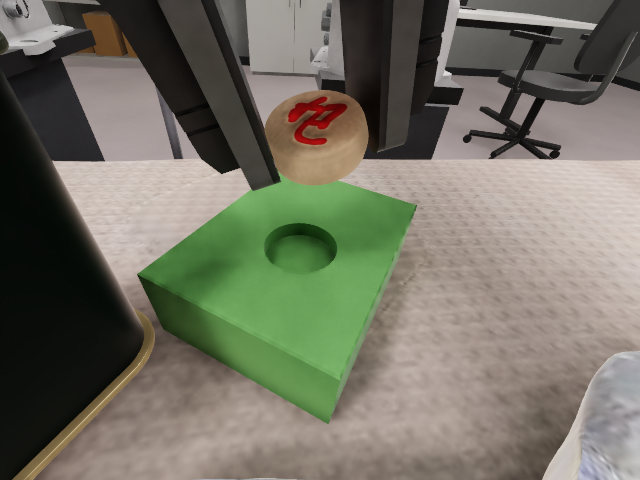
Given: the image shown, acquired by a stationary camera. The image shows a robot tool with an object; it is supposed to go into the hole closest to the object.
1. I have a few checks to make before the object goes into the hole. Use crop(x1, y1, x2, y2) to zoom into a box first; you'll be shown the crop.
crop(170, 70, 440, 340)
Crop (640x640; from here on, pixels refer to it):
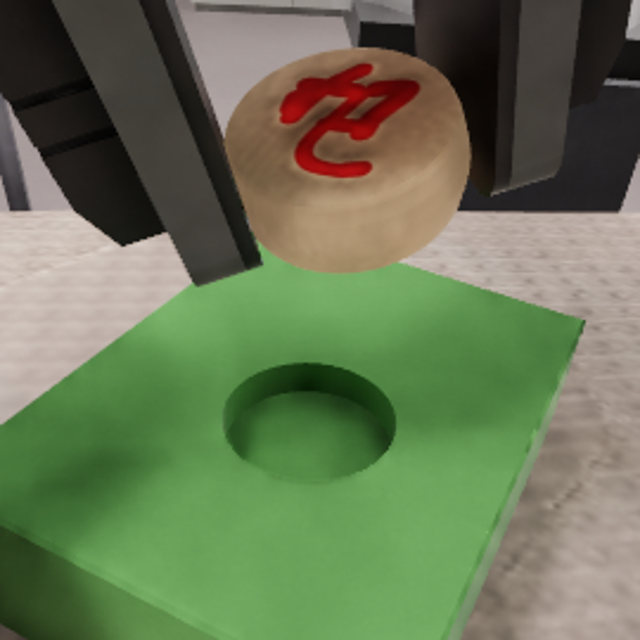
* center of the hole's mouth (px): [310, 416]
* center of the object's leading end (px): [353, 195]
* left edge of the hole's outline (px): [222, 411]
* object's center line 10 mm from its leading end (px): [339, 116]
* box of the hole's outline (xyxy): [222, 362, 395, 481]
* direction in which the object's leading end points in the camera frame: [0.13, 0.51, 0.85]
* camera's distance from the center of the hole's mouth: 10.5 cm
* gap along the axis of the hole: 37 mm
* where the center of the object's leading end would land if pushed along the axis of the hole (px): [333, 442]
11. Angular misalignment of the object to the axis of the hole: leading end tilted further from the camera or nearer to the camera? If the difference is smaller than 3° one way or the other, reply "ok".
further
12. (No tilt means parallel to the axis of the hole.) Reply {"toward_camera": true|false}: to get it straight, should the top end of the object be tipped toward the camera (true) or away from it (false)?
{"toward_camera": false}
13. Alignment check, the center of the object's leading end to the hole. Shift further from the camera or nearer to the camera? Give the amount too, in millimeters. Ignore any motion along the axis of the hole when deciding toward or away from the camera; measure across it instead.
5 mm further
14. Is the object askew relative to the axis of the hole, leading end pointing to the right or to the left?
right
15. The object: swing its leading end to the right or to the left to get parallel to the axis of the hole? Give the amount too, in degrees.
11.4° left
